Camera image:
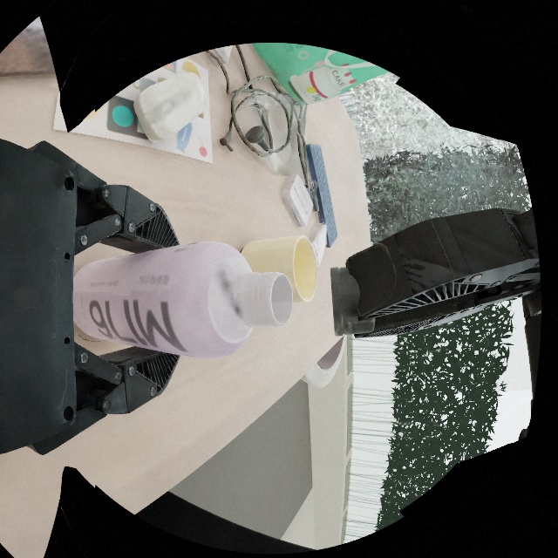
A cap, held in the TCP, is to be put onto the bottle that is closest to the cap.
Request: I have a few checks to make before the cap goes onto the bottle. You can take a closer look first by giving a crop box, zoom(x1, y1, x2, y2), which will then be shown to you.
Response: zoom(240, 250, 380, 390)
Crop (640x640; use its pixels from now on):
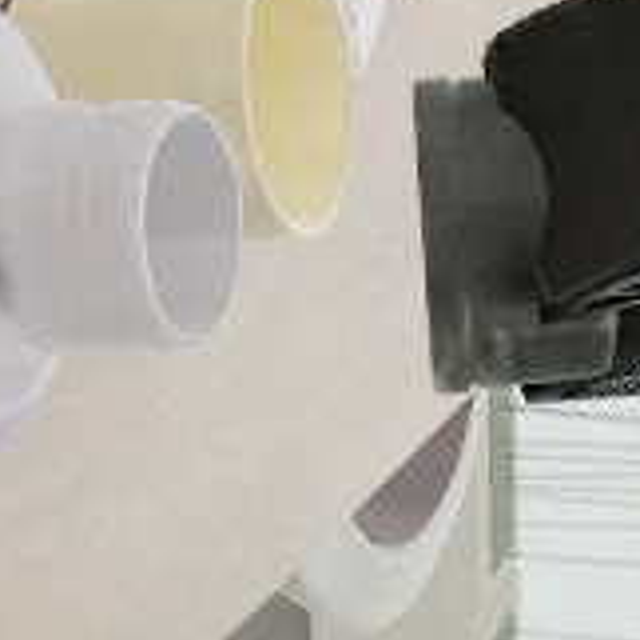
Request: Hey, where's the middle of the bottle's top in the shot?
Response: [194, 225]
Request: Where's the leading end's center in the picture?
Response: [423, 237]
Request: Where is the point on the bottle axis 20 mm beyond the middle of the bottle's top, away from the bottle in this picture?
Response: [386, 223]
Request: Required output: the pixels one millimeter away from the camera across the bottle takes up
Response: 4.4
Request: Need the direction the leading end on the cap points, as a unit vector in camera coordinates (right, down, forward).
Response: [-0.98, 0.08, 0.19]
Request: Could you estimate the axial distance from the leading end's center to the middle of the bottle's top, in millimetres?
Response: 22.1
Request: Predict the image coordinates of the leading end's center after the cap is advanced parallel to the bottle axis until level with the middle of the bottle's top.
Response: [218, 239]
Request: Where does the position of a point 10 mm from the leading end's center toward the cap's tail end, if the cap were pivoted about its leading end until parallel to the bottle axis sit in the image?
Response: [523, 235]
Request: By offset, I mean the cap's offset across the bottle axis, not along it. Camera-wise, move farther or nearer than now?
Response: Nearer
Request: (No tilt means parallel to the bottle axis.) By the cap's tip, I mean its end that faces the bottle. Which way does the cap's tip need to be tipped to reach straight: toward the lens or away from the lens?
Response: Away from the lens, by 15°.
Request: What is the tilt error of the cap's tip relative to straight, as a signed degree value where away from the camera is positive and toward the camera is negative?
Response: -15°
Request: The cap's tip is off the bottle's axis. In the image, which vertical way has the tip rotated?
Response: Down
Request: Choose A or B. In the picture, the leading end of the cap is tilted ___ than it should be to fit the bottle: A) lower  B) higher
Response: A
